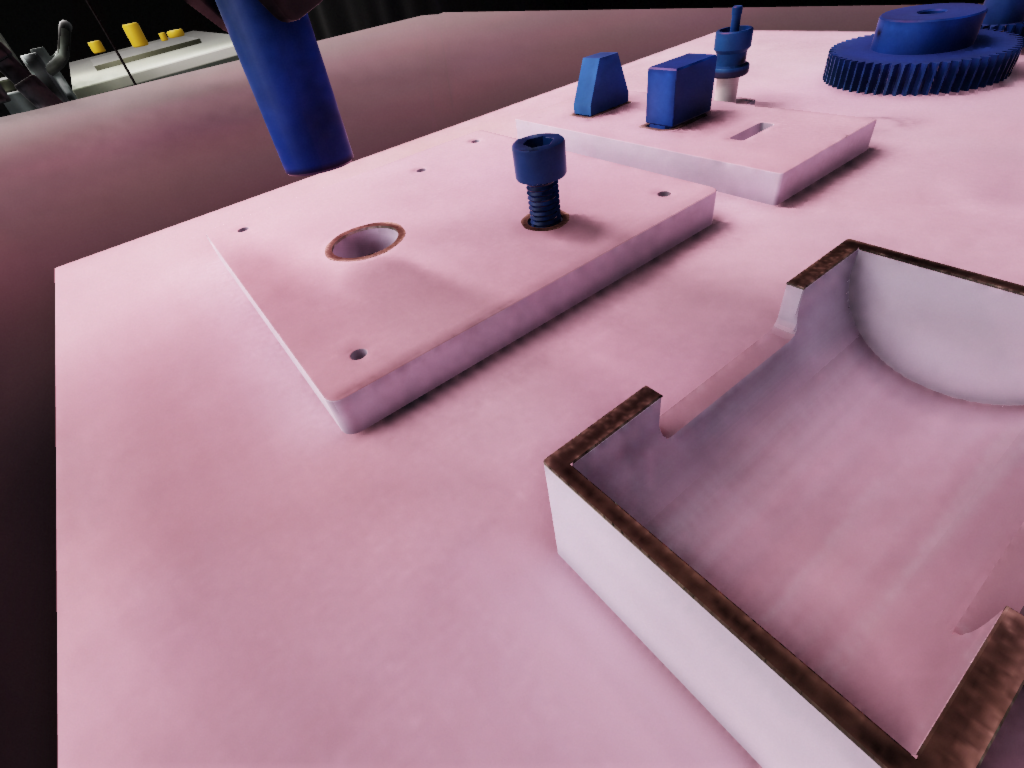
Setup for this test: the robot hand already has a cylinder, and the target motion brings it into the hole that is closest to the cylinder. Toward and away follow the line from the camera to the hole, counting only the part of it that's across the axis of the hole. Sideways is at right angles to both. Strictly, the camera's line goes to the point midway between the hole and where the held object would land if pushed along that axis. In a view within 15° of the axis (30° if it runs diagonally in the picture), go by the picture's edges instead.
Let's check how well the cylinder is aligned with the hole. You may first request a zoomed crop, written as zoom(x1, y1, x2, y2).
zoom(160, 0, 550, 390)
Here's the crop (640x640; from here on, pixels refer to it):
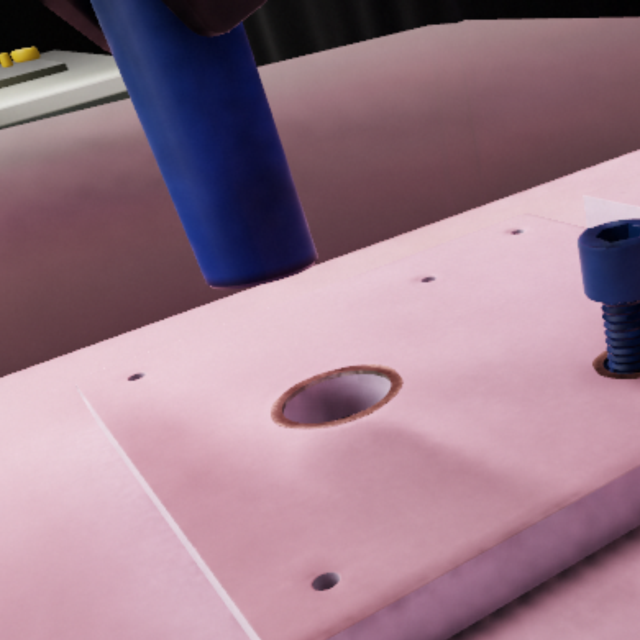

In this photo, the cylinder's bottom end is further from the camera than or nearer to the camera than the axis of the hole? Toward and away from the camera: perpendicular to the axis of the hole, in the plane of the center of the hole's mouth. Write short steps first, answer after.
Bottom at (264, 273), hole at (337, 395)
Gap along the axis ≈ 22.8 mm
Pushed straight in, it lands at (321, 420)
Its miss has a component of 18.9 px nearer to the camera
Scale that way ≈ 2.52 px/mm
Offset = 18.9 / 2.52 = 7.5 mm
=> nearer

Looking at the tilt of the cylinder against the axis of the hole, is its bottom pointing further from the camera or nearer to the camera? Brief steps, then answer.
If it were straight, the cylinder would be seen about 76° from end-on
It's seen about 80° from end-on
Its tail end leans 80 - 76 = 4° further from the camera, so its bottom points nearer to the camera
=> nearer

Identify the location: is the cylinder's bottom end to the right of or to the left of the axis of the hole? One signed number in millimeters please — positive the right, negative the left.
-3.7

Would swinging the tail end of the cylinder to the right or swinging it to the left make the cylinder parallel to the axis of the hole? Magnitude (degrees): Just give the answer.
left, 1°

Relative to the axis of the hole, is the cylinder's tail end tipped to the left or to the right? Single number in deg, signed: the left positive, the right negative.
-1

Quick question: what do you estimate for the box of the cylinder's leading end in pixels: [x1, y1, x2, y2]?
[208, 256, 319, 290]

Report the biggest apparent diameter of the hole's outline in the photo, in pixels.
113 px

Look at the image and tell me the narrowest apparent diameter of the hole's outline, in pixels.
45 px

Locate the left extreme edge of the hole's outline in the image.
(281, 412)

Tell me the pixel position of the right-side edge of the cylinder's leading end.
(319, 259)

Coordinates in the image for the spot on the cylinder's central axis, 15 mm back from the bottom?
(219, 151)

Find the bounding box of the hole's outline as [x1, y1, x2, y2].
[282, 370, 391, 423]

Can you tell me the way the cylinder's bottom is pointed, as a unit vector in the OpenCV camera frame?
[0.15, 0.78, 0.61]

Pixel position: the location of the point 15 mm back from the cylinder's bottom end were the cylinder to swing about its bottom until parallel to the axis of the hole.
(217, 152)

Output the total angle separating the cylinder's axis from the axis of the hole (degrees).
4°
